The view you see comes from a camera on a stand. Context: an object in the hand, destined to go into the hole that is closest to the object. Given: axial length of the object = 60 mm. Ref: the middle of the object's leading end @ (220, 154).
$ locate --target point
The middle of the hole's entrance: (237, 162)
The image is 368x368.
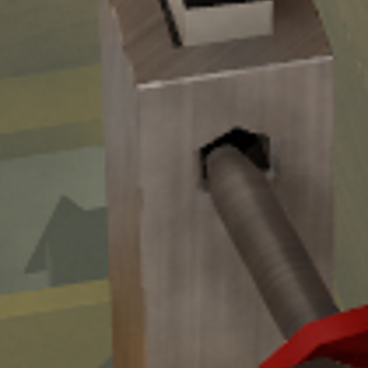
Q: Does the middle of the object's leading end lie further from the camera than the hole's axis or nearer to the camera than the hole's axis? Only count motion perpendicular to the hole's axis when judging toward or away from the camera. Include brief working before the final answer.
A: Leading end at (220, 154), hole at (237, 162)
Gap along the axis ≈ 4.6 mm
Pushed straight in, it lands at (210, 124)
Its miss has a component of 44.9 px nearer to the camera
Scale that way ≈ 7.38 px/mm
Offset = 44.9 / 7.38 = 6.1 mm
=> nearer

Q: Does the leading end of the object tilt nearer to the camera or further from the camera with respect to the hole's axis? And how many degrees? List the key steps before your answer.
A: Leading end at (220, 154)
20 mm back along its center line: (302, 307)
If it were straight, that would be at (264, 291)
The difference has a component of 31.2 px further from the camera
At about 7.44 px/mm, that's 31.2 / 7.44 = 4.2 mm
Its back end leans asin(4.2 / 20) = 12° that way, so its leading end points nearer to the camera
=> nearer, 12 deg

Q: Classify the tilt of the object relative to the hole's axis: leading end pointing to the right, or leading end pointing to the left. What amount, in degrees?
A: left, 8 deg

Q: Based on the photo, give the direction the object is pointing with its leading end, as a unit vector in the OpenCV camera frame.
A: [-0.38, -0.72, 0.58]
